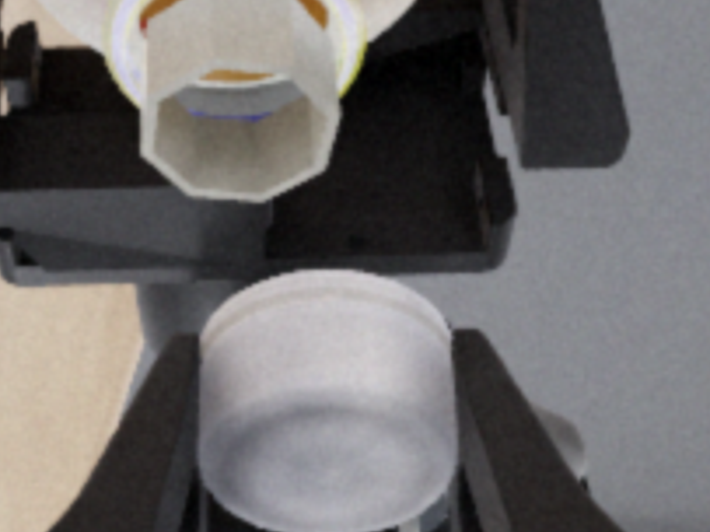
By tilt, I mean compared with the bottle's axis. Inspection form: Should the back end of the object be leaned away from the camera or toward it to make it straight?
The back end should be leaned 7° away from the camera.
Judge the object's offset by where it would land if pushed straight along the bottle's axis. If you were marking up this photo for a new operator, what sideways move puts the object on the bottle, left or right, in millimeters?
Left, 8.3 mm
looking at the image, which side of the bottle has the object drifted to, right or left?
right
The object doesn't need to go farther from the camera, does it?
No, it doesn't.
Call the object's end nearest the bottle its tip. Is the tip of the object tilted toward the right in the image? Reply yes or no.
yes
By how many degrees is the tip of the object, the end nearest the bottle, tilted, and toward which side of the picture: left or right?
3° to the right
